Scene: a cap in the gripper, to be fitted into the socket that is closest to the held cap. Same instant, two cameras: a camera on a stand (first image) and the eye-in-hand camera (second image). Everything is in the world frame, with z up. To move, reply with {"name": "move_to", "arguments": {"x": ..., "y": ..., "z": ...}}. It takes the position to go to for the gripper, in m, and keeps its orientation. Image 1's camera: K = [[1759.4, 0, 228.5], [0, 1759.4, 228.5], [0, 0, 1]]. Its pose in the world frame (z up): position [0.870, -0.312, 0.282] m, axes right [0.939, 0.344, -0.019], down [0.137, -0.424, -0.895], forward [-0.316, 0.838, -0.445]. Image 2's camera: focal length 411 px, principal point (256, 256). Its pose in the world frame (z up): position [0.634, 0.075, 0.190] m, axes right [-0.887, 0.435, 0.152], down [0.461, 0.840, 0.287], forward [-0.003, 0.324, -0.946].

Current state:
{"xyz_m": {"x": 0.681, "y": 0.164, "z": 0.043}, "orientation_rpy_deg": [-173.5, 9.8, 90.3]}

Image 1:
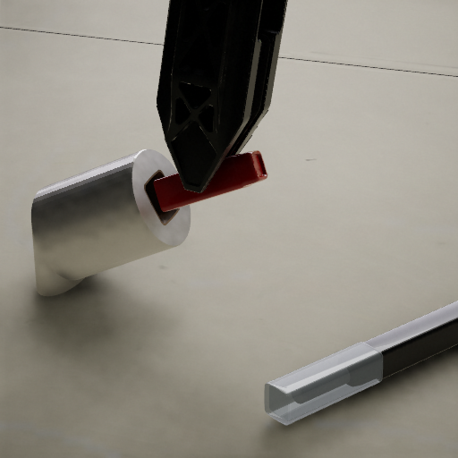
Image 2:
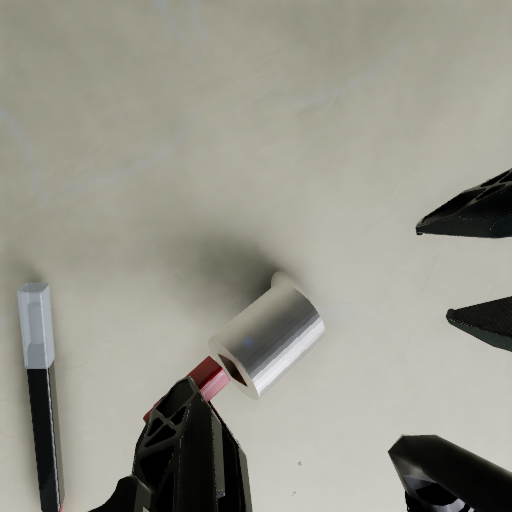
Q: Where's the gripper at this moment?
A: {"x": 0.681, "y": 0.164, "z": 0.043}

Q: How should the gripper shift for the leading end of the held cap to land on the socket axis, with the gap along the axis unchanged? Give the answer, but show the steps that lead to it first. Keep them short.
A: Now at {"x": 0.681, "y": 0.164, "z": 0.043}
Move by {"x": 0.001, "y": 0.006, "z": -0.002}
x: 0.681 + 0.001 = 0.682
y: 0.164 + 0.006 = 0.170
z: 0.043 - 0.002 = 0.041
So: {"name": "move_to", "arguments": {"x": 0.682, "y": 0.170, "z": 0.041}}

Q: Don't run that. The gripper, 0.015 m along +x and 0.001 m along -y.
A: {"name": "move_to", "arguments": {"x": 0.696, "y": 0.163, "z": 0.043}}
